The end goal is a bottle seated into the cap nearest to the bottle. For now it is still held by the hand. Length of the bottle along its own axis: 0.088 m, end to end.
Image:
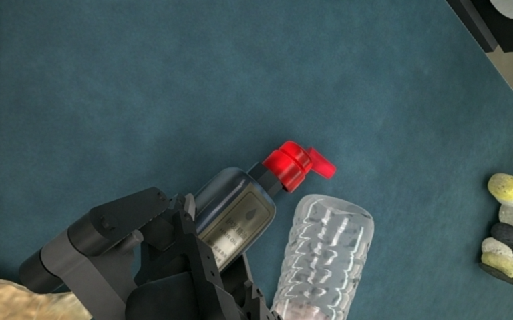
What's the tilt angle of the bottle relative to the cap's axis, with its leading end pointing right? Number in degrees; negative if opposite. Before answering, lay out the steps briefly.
Leading end at (269, 174)
50 mm back along its center line: (218, 225)
If it were straight, that would be at (219, 226)
The difference has a component of 0.8 px left
At about 1.46 px/mm, that's 0.8 / 1.46 = 0.5 mm
Its rear end leans asin(0.5 / 50) = 1° that way, so its leading end points right
=> 1

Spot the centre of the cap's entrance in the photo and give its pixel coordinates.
(275, 179)

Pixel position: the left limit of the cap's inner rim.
(261, 166)

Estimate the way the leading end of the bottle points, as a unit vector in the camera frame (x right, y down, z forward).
[0.70, -0.69, 0.20]

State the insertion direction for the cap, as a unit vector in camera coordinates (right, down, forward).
[0.69, -0.71, 0.13]

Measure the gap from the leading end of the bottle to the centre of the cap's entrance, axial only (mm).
1.9 mm

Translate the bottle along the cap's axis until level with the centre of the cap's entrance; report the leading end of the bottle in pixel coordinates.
(271, 172)

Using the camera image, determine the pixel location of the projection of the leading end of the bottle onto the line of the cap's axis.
(273, 181)
